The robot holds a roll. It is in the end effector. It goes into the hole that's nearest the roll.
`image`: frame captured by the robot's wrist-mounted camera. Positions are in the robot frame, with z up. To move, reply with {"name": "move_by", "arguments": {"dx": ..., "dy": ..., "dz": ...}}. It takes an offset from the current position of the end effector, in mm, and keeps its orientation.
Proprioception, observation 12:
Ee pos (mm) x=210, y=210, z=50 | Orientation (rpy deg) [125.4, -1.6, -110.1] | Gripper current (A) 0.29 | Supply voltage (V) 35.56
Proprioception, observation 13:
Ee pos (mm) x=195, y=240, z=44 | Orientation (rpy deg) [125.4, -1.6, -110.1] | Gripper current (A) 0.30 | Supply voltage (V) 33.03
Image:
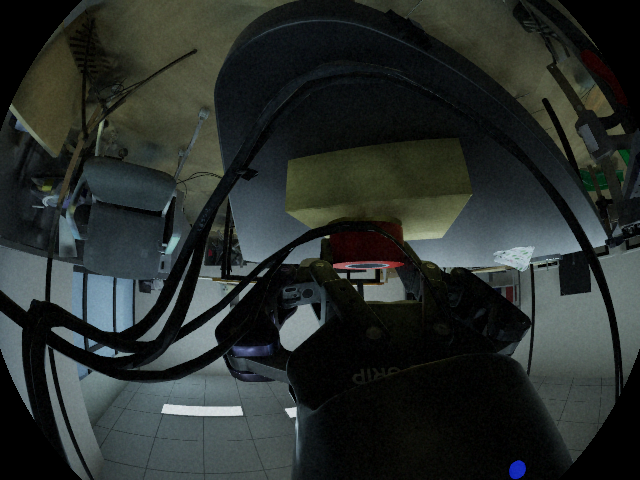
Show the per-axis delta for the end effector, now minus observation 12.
x=-15, y=30, z=-6
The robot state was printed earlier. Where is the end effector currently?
x=195, y=240, z=44
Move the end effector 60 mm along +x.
{"name": "move_by", "arguments": {"dx": 60, "dy": 0, "dz": 0}}
